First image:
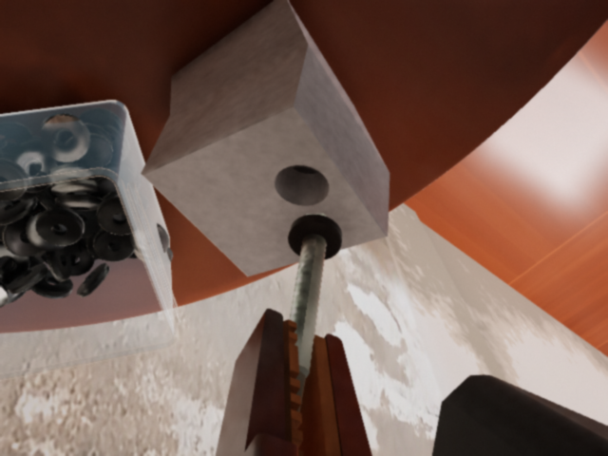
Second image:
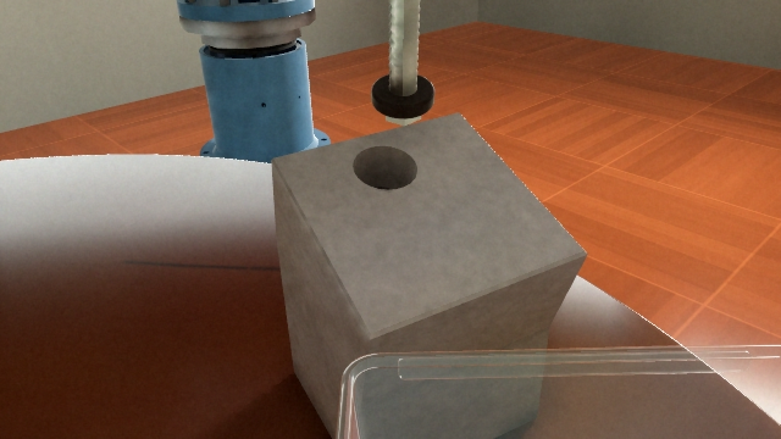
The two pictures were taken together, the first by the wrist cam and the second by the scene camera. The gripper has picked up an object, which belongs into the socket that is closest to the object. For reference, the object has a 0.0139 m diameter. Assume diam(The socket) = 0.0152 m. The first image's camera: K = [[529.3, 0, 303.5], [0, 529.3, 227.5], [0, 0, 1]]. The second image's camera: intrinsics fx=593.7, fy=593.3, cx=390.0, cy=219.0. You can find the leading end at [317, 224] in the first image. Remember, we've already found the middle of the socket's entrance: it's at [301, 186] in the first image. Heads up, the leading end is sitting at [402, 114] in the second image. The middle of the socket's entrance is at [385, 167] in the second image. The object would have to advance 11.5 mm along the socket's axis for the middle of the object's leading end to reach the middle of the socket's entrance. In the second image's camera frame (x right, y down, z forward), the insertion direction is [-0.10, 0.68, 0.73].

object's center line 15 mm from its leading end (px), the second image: [403, 55]
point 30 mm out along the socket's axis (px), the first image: [285, 272]
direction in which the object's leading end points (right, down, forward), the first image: [0.12, -0.67, 0.73]
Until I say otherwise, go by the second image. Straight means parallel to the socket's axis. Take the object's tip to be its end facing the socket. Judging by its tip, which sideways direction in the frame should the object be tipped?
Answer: Left
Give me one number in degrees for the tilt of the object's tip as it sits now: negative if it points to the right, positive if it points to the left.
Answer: -6°
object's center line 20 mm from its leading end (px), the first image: [308, 280]
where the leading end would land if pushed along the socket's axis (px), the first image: [321, 194]
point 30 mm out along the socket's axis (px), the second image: [399, 54]
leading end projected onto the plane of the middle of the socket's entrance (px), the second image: [397, 152]
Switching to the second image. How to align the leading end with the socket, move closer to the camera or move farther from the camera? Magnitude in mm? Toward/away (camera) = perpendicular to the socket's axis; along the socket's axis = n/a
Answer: 5.7 mm closer
